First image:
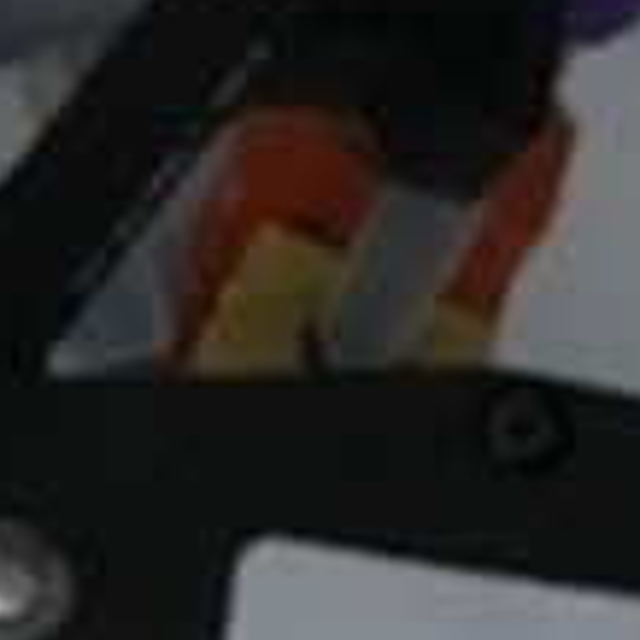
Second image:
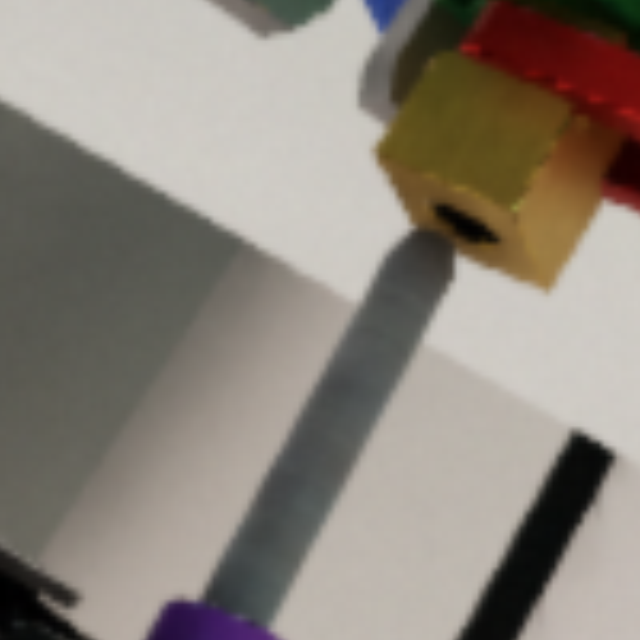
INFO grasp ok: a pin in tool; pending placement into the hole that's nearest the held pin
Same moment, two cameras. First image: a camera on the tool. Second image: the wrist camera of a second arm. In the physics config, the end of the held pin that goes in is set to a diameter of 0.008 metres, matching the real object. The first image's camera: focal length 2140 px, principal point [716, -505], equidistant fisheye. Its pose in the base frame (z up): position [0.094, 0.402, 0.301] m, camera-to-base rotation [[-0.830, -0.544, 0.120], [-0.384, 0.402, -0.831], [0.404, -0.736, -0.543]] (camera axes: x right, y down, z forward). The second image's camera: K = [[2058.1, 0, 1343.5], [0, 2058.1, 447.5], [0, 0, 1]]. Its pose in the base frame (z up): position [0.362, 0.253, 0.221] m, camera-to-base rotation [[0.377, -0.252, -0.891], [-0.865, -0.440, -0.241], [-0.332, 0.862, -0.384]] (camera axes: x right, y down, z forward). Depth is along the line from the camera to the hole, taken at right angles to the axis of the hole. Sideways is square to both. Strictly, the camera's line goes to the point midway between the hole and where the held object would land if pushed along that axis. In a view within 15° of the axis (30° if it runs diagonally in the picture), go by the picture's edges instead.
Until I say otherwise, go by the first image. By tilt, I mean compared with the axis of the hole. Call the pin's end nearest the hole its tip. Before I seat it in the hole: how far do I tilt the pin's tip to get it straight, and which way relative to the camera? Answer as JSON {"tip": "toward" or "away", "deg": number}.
{"tip": "away", "deg": 3}
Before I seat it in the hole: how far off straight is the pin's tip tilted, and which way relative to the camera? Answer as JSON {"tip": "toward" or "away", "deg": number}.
{"tip": "toward", "deg": 3}
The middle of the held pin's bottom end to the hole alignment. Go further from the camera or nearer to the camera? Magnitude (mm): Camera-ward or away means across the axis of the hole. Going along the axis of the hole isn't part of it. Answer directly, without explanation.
2.1 mm further
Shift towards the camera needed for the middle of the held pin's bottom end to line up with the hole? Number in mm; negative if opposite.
-2.1
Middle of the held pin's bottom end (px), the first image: [349, 352]
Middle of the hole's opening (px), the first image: [352, 351]
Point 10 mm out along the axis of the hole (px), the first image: [385, 299]
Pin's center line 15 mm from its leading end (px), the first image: [400, 261]
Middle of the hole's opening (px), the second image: [464, 225]
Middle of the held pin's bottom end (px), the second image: [436, 236]
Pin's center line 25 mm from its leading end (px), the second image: [341, 413]
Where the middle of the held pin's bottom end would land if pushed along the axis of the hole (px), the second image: [447, 217]
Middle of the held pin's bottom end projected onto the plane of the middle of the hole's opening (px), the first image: [340, 366]
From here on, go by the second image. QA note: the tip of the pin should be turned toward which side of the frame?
Right
